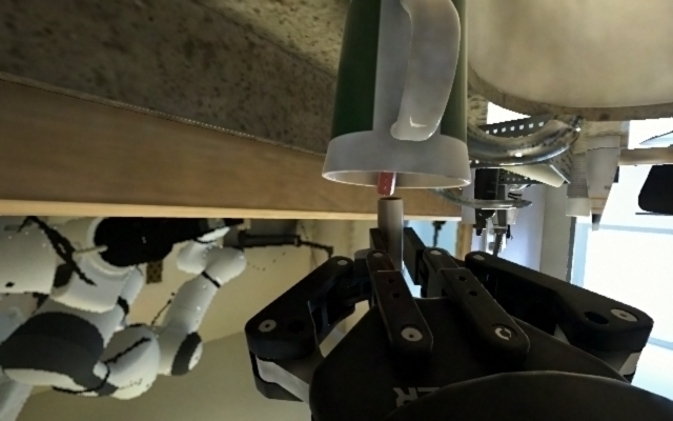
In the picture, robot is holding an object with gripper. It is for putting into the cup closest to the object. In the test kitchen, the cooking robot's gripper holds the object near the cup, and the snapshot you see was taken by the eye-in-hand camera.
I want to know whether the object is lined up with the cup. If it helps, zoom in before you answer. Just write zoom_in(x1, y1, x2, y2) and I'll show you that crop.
zoom_in(250, 110, 520, 380)
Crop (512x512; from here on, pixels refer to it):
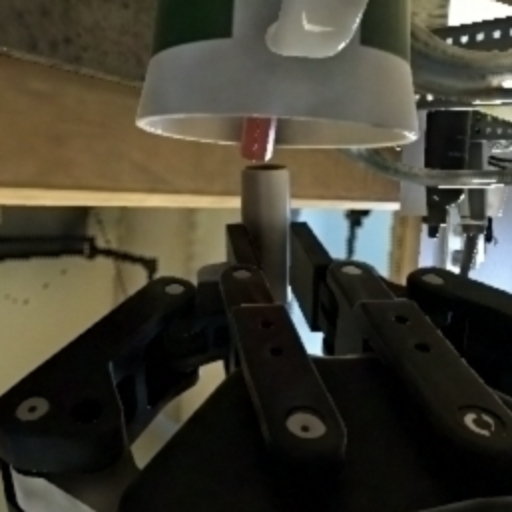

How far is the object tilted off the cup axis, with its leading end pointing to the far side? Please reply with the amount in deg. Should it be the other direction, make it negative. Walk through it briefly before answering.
If it were straight, the object would be seen about 88° from end-on
It's seen about 97° from end-on
Its rear end leans 97 - 88 = 9° to the far side, so its leading end points to the near side
Final answer: -9

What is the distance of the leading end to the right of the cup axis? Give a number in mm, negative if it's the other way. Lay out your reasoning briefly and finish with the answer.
Leading end at (265, 167), cup at (268, 134)
Gap along the axis ≈ 11.4 mm
Pushed straight in, it lands at (267, 134)
Its miss has a component of 0.5 px left
Scale that way ≈ 2.94 px/mm
Offset = 0.5 / 2.94 = 0.2 mm
Final answer: -0.2

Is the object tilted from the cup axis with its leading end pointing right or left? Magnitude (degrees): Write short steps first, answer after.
Leading end at (265, 167)
30 mm back along its center line: (266, 250)
If it were straight, that would be at (259, 253)
The difference has a component of 6.7 px right
At about 2.9 px/mm, that's 6.7 / 2.9 = 2.3 mm
Its rear end leans asin(2.3 / 30) = 4° that way, so its leading end points left
Final answer: Left, 4°
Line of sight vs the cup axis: 84°
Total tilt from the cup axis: 11°
